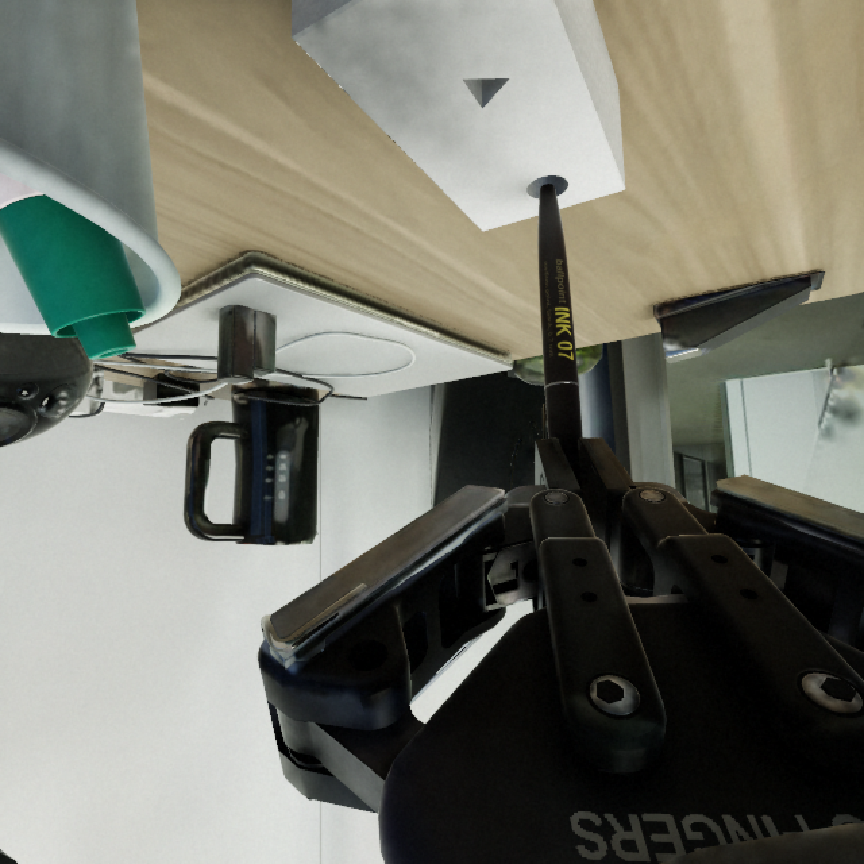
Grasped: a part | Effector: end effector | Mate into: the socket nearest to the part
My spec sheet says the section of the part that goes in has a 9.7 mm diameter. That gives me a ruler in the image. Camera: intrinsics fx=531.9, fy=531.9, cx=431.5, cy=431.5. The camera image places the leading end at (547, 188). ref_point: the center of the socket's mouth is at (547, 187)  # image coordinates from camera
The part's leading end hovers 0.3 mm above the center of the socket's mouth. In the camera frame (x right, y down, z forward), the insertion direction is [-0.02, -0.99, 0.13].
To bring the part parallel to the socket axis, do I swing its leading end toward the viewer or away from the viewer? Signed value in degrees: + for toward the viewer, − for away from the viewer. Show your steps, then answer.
If it were straight, the part would be seen about 59° from end-on
It's seen about 53° from end-on
Its rear end leans 59 - 53 = 6° toward the viewer, so its leading end points away from the viewer
So: 6
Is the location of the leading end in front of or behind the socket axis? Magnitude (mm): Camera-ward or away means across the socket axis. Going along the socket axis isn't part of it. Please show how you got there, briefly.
Leading end at (547, 188), socket at (547, 187)
Gap along the axis ≈ 0.3 mm
Pushed straight in, it lands at (547, 187)
Its miss has a component of 0.1 px away from the viewer
Scale that way ≈ 1.59 px/mm
Offset = 0.1 / 1.59 = 0.1 mm
So: behind, 0.1 mm
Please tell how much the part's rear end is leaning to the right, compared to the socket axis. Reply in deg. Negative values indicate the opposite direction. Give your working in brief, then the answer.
Leading end at (547, 188)
50 mm back along its center line: (556, 319)
If it were straight, that would be at (554, 325)
The difference has a component of 2.9 px to the right
At about 3.06 px/mm, that's 2.9 / 3.06 = 0.9 mm
Its rear end leans asin(0.9 / 50) = 1° that way, so its leading end points to the left
So: 1
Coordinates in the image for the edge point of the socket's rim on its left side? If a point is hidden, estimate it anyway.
(526, 190)
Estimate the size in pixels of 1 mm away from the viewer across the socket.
1.6
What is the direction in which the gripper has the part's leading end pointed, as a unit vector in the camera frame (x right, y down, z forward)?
[-0.01, -0.97, 0.24]
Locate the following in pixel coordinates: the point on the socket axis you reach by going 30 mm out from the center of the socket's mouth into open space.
(551, 268)
